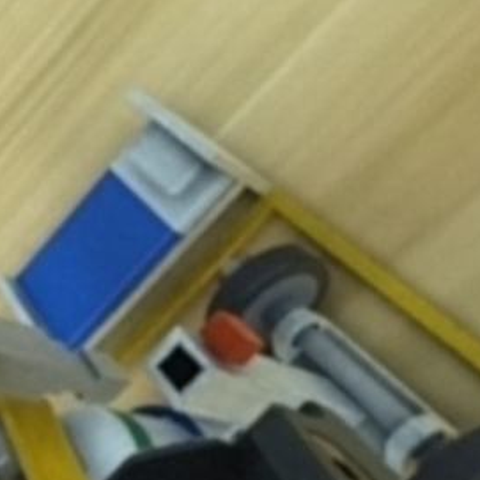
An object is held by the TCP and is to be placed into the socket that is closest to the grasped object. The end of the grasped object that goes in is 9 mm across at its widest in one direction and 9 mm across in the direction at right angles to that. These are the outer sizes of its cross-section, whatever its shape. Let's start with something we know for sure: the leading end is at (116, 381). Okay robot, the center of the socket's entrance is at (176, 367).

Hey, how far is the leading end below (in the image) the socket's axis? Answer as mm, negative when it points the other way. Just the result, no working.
+7.3
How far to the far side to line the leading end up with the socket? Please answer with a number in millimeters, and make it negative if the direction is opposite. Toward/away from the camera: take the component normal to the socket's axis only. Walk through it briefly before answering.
Leading end at (116, 381), socket at (176, 367)
Gap along the axis ≈ 13.1 mm
Pushed straight in, it lands at (145, 388)
Its miss has a component of 28.5 px to the far side
Scale that way ≈ 3.59 px/mm
Offset = 28.5 / 3.59 = 7.9 mm
So: -7.9
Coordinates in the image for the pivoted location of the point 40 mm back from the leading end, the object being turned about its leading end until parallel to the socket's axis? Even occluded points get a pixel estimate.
(12, 355)
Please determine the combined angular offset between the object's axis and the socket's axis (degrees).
1°
